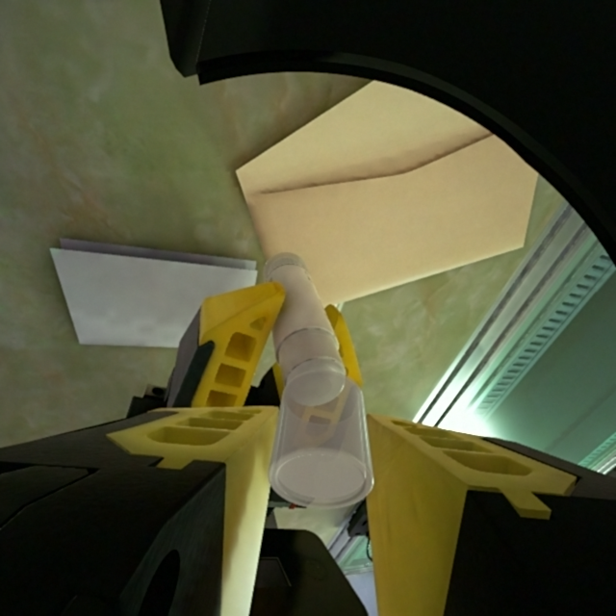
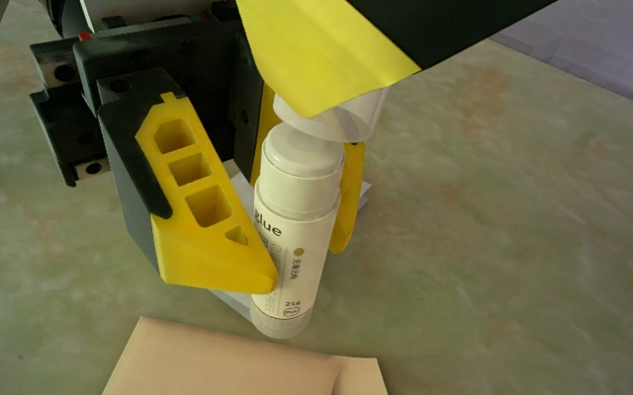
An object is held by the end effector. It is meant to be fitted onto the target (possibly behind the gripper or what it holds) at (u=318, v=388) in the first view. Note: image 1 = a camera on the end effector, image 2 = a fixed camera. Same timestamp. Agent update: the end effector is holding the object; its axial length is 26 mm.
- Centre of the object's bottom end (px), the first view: x=322, y=399
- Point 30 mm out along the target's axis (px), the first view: x=344, y=473
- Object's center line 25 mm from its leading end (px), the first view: x=320, y=477
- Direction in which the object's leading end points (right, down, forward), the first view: [0.06, -0.52, 0.85]
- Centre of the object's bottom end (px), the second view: x=323, y=118
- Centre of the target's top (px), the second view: x=305, y=139
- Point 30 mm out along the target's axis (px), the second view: x=321, y=28
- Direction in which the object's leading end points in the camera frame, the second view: [-0.25, 0.81, 0.52]
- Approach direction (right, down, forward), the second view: [-0.13, 0.68, 0.72]
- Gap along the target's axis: 7.9 mm
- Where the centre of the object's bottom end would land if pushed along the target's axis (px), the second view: x=319, y=143
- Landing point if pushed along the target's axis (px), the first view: x=316, y=381

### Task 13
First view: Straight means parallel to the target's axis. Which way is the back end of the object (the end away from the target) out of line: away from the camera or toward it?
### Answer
Toward it

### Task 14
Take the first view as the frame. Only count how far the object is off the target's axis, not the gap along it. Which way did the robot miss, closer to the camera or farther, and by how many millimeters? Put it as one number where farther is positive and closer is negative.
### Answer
-3.6 mm

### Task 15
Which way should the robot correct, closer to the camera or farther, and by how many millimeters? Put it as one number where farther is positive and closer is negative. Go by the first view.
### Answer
+3.6 mm

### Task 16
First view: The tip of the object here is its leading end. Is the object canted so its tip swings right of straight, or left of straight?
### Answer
Right
